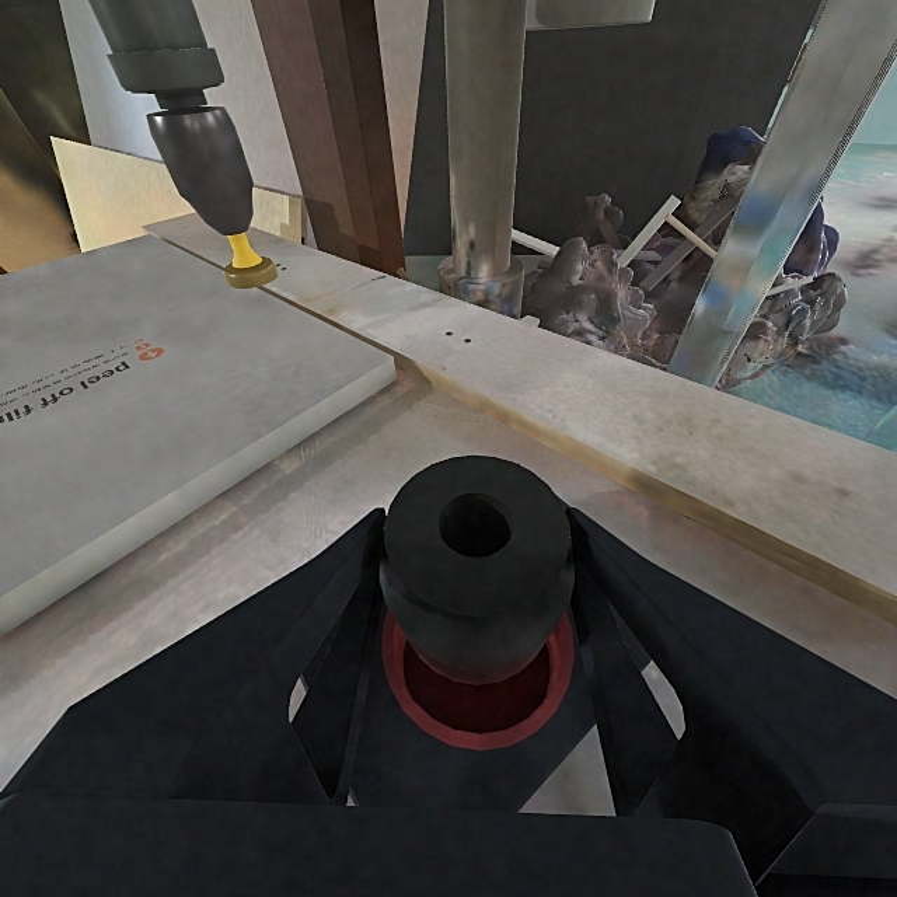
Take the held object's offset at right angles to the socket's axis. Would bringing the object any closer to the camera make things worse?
No
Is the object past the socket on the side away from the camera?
Yes
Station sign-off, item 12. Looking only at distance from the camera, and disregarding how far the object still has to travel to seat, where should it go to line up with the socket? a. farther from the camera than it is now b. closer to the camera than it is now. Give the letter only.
b
